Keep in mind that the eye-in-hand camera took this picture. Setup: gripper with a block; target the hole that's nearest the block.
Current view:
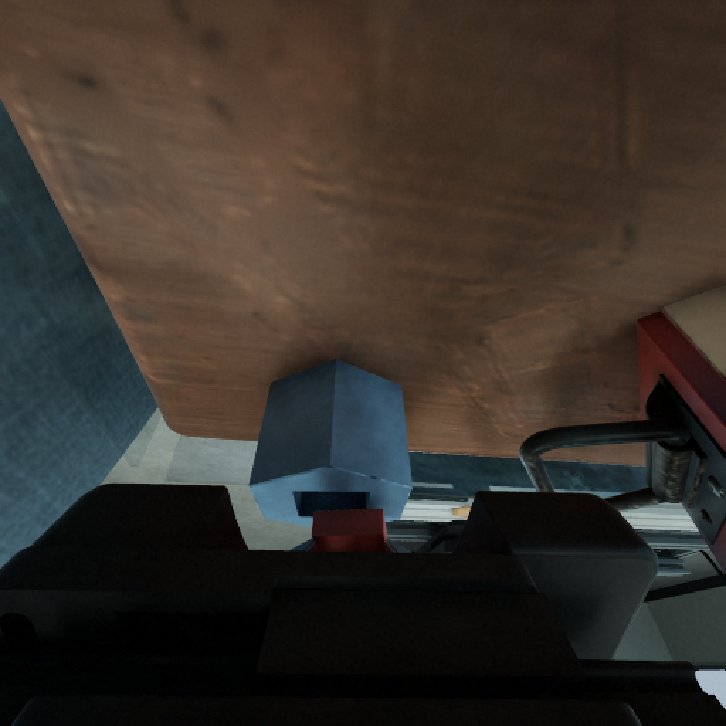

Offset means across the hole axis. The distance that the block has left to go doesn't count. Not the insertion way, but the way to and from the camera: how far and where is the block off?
6.2 mm too far from the camera
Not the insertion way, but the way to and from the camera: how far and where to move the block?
6.2 mm closer to the camera
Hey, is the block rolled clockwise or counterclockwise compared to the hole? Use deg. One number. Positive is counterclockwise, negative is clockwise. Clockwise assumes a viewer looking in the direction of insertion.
9
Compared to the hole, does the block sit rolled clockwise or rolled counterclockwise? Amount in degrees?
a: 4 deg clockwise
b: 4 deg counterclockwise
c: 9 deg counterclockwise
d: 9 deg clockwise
c
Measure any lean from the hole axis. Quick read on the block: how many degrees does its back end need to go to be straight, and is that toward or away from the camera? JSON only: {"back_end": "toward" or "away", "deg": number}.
{"back_end": "away", "deg": 3}
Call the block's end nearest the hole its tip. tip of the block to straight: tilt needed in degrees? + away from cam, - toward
-3°
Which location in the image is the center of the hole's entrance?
(332, 505)
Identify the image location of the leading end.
(352, 521)
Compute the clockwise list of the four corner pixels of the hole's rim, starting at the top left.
(291, 491), (370, 491), (366, 517), (298, 516)
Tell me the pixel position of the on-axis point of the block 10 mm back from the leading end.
(351, 546)
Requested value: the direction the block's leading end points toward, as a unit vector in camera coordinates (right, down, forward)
[0.01, -0.71, 0.71]
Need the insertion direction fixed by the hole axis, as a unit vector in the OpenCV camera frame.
[-0.01, -0.74, 0.67]
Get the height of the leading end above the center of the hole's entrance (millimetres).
4.9 mm
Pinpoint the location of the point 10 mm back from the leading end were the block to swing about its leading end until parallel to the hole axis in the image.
(352, 546)
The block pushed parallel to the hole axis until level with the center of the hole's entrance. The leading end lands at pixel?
(352, 510)
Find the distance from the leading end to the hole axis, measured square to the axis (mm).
10.9 mm
